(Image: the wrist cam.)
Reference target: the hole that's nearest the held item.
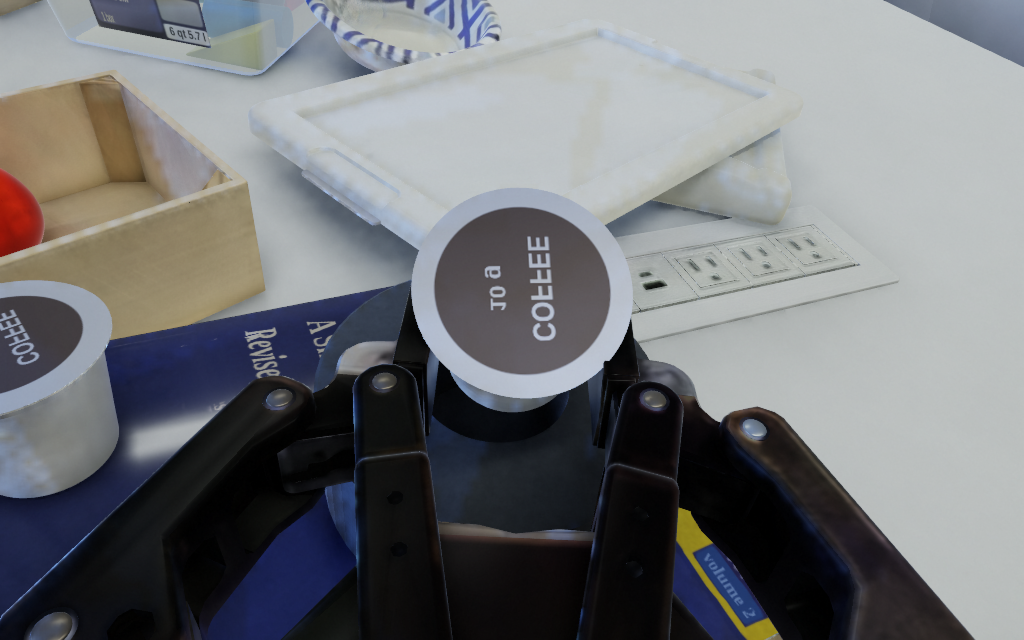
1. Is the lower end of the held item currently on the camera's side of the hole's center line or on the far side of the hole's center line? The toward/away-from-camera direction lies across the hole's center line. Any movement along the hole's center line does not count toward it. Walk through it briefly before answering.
Lower end at (511, 346), hole at (493, 379)
Gap along the axis ≈ 12.0 mm
Pushed straight in, it lands at (506, 375)
Its miss has a component of 5.8 px away from the camera
Scale that way ≈ 2.55 px/mm
Offset = 5.8 / 2.55 = 2.3 mm
Answer: far side

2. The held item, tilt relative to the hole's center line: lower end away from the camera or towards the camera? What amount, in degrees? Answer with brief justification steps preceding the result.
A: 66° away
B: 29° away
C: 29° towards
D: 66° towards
If it were straight, the held item would be seen about 45° from end-on
It's seen about 16° from end-on
Its rear end leans 45 - 16 = 29° towards the camera, so its lower end points away from the camera
Answer: B

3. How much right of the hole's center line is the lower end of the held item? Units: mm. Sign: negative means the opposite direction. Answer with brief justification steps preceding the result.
Lower end at (511, 346), hole at (493, 379)
Gap along the axis ≈ 12.0 mm
Pushed straight in, it lands at (506, 375)
Its miss has a component of 12.3 px right
Scale that way ≈ 3.43 px/mm
Offset = 12.3 / 3.43 = 3.6 mm
Answer: 3.6

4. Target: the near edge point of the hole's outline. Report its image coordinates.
(483, 441)

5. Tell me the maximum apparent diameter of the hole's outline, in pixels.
154 px

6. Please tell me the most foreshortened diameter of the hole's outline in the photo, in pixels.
116 px

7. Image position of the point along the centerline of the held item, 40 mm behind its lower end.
(520, 298)

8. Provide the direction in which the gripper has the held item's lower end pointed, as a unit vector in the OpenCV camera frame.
[-0.05, 0.31, 0.95]

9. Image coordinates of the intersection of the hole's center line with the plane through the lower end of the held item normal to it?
(497, 350)
